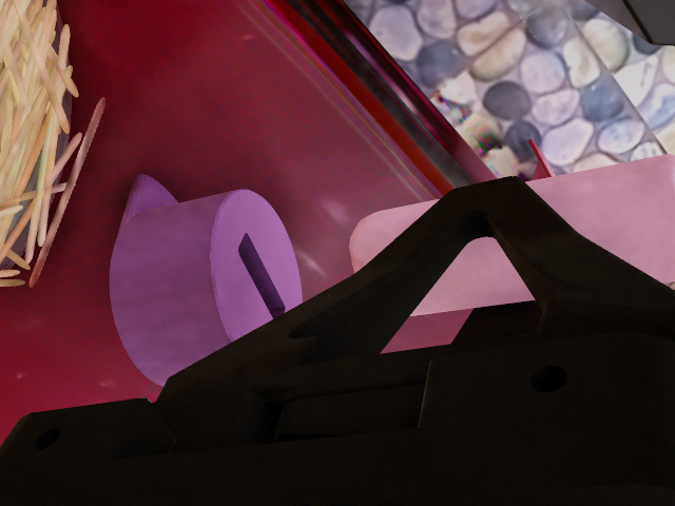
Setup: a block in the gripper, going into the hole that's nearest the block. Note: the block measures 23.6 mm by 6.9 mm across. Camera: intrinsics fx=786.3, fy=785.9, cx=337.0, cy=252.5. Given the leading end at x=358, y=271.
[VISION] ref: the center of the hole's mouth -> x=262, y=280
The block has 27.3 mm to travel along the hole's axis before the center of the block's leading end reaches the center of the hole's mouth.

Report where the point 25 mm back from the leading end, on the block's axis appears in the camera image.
x=468, y=252
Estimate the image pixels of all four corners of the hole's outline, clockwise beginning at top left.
x=246, y=230, x=285, y=308, x=278, y=328, x=236, y=250
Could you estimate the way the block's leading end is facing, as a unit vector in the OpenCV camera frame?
[-0.89, 0.16, 0.44]
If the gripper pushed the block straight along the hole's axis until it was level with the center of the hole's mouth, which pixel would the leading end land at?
x=249, y=290
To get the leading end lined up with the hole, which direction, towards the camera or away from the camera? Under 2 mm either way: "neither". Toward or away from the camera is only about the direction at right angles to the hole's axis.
Away
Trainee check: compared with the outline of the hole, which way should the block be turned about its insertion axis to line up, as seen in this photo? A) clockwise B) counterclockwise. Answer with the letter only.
B
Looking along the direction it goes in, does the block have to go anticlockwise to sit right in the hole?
Yes
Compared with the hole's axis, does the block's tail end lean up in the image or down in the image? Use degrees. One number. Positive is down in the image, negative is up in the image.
1
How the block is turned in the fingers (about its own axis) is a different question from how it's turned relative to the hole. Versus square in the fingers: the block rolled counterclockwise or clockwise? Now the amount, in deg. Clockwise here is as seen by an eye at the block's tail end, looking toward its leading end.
7° clockwise
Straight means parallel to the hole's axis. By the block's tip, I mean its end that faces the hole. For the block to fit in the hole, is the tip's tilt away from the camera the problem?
Yes
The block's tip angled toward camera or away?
away
